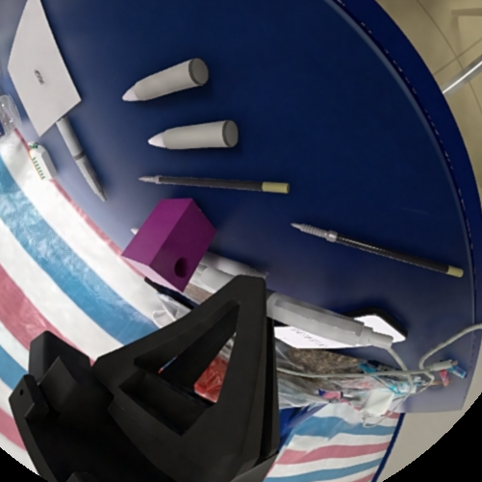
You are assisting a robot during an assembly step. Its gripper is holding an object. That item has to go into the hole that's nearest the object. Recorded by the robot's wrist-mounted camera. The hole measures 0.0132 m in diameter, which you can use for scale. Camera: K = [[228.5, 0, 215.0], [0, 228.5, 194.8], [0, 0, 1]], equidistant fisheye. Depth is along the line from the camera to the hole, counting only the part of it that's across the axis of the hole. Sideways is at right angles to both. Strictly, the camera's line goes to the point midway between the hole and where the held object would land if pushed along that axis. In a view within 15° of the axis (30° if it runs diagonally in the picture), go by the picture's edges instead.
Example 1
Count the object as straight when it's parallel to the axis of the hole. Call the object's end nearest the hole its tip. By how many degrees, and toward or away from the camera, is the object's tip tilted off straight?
3 degrees, away from the camera.
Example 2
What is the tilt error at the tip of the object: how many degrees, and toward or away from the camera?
3° away from the camera
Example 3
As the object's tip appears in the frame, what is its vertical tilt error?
Tip tilted up
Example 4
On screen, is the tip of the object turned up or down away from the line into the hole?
up
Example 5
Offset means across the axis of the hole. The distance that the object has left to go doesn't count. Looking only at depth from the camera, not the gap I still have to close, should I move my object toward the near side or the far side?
Toward the near side.
